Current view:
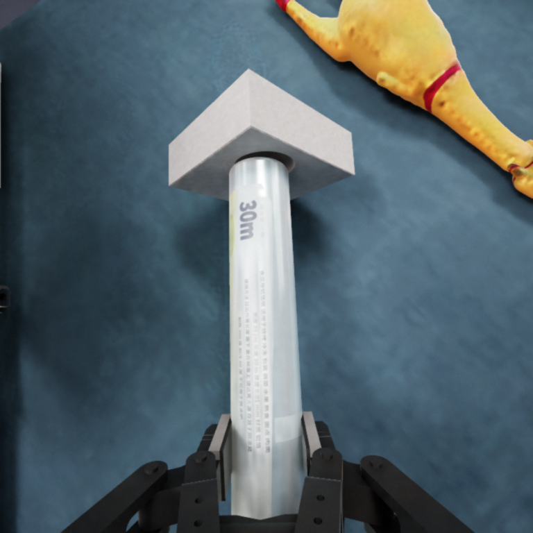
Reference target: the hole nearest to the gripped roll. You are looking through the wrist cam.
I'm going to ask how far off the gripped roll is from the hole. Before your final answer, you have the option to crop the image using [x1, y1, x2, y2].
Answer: [70, 80, 400, 410]
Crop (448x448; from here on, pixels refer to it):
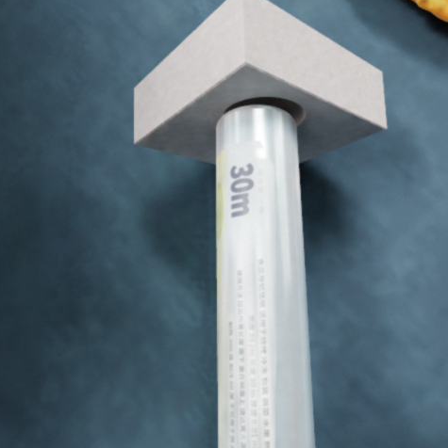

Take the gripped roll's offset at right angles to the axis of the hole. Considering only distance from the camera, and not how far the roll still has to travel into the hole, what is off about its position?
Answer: It is too far from the camera

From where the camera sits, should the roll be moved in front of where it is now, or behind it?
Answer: in front

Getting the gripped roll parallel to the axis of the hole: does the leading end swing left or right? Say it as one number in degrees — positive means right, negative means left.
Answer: 0

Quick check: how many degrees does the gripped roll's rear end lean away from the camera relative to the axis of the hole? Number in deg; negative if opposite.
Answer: -5

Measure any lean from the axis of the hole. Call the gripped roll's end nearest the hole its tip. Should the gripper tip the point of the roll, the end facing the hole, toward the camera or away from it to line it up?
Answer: Toward the camera

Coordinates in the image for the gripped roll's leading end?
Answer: (256, 124)

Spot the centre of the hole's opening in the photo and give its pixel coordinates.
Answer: (263, 118)

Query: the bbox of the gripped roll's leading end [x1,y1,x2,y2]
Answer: [217, 102, 295, 143]

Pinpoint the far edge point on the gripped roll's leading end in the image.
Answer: (257, 143)

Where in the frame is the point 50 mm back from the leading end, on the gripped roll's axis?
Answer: (259, 225)

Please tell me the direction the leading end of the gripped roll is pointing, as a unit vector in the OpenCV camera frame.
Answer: [-0.04, -0.97, 0.23]

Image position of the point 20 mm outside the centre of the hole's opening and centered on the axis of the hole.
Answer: (265, 158)

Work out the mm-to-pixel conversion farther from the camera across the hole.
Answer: 1.0

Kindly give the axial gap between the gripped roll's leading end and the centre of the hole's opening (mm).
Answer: 1.7 mm
